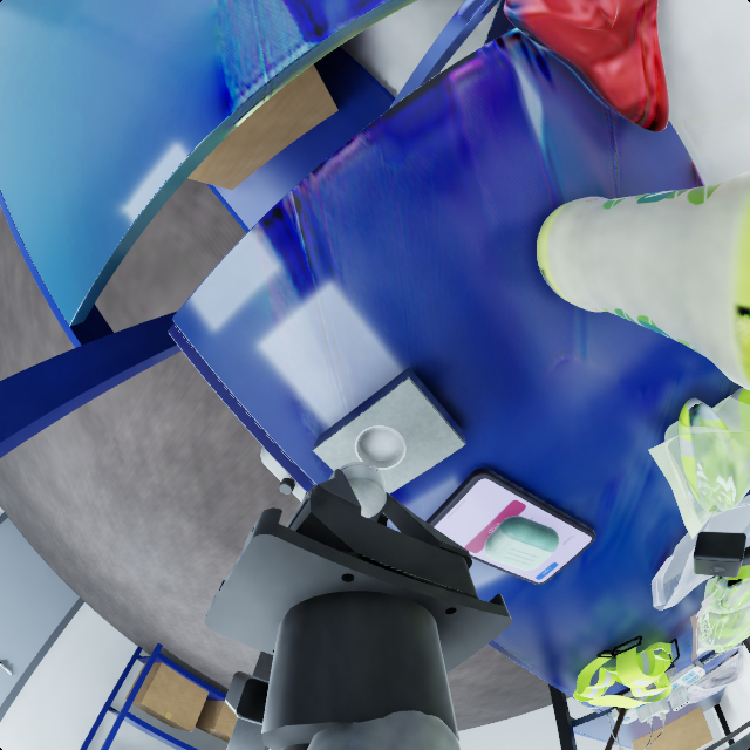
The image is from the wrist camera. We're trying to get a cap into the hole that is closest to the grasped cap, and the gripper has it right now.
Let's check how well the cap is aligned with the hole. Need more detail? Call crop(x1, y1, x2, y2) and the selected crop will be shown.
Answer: crop(320, 390, 440, 510)
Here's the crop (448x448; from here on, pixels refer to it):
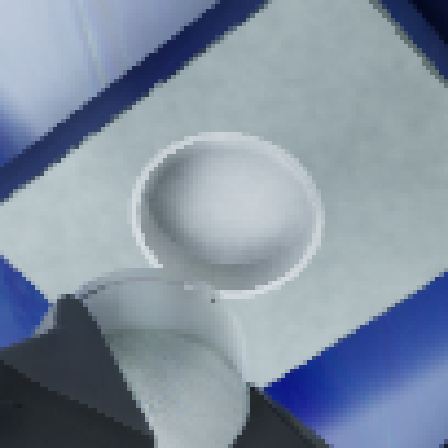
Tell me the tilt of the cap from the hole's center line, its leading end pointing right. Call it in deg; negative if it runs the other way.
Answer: -7
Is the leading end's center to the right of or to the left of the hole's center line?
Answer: Left
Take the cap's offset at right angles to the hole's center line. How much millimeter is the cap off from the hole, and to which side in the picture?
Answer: 9.0 mm to the left
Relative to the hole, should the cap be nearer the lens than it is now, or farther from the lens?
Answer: Nearer
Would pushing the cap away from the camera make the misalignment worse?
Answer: Yes
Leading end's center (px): (147, 349)
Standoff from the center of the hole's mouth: 33.7 mm
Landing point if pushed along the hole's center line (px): (170, 238)
